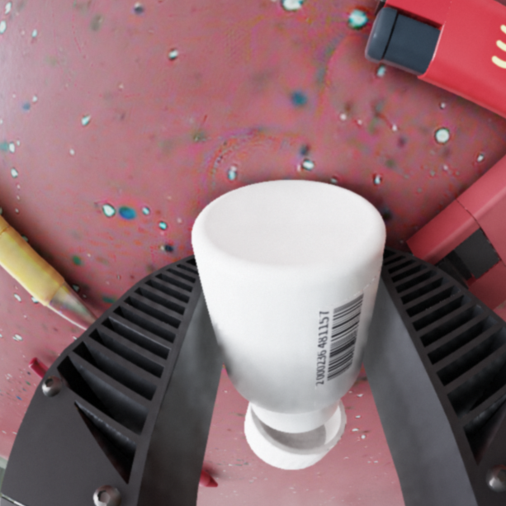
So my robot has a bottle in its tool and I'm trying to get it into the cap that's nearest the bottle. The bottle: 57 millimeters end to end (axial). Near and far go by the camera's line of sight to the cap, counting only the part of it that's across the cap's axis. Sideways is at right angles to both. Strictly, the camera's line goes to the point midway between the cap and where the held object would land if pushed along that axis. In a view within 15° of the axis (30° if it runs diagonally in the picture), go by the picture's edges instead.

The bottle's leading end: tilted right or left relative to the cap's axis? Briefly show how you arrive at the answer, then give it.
Leading end at (294, 392)
50 mm back along its center line: (289, 248)
If it were straight, that would be at (359, 253)
The difference has a component of 63.1 px left
At about 5.32 px/mm, that's 63.1 / 5.32 = 11.9 mm
Its rear end leans asin(11.9 / 50) = 14° that way, so its leading end points right
So: right
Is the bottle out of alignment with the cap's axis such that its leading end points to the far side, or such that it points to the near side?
far side
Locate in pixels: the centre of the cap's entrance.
(299, 410)
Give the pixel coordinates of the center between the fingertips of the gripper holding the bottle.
(290, 285)
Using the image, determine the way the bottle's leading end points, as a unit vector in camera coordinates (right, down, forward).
[-0.01, 0.84, 0.54]
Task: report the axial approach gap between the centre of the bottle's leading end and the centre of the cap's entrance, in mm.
6.9
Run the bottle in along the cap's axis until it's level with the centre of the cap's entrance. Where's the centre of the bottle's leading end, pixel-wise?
(289, 403)
